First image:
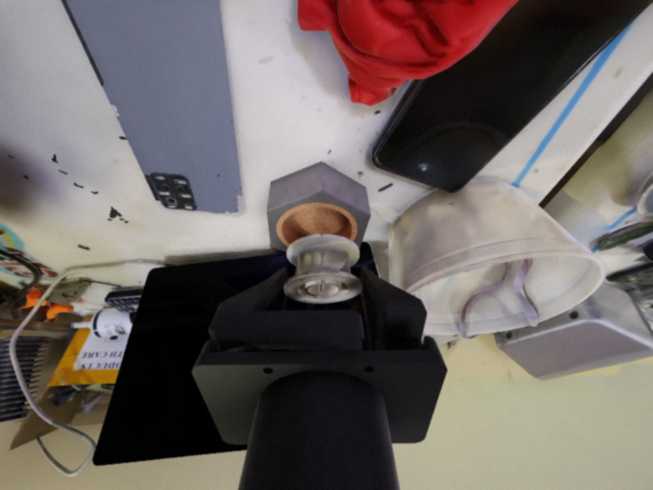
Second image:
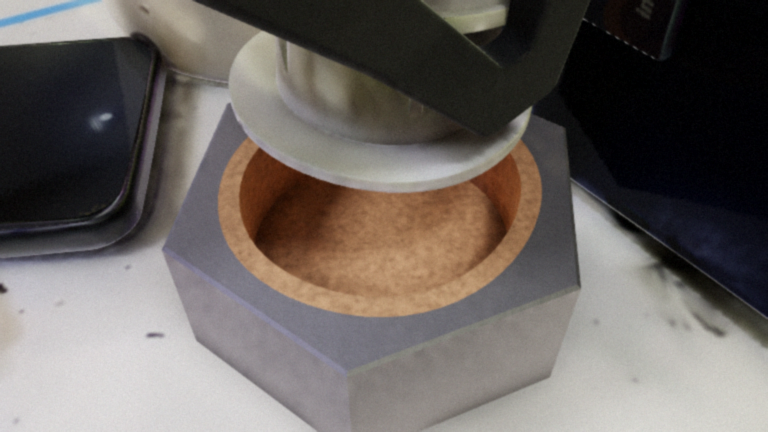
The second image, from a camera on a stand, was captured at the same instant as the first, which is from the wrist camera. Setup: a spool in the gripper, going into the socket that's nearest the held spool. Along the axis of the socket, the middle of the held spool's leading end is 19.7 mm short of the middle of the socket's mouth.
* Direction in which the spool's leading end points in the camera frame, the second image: [-0.08, 0.69, 0.72]
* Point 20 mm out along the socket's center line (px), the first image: (317, 252)
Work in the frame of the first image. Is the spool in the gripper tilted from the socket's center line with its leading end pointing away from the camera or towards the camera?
Towards
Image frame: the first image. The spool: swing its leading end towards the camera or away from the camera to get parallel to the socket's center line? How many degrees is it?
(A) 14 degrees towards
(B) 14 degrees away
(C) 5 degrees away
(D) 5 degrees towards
C
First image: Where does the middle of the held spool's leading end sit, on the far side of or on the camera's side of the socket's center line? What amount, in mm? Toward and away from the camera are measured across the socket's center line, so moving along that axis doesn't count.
Far side, 3.1 mm
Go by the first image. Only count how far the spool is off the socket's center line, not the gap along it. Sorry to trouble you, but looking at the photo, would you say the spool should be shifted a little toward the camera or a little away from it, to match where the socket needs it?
toward
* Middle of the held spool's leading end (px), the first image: (323, 254)
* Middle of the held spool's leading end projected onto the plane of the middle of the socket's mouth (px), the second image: (383, 164)
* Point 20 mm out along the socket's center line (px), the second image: (380, 105)
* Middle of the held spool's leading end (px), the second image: (383, 89)
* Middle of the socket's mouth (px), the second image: (380, 181)
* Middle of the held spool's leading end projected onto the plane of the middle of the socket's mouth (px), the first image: (323, 234)
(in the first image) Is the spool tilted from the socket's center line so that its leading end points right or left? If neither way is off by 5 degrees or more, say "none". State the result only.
none
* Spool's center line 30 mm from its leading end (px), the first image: (323, 290)
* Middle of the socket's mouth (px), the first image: (317, 232)
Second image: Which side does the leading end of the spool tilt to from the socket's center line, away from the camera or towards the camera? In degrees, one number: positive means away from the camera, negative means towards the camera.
-1
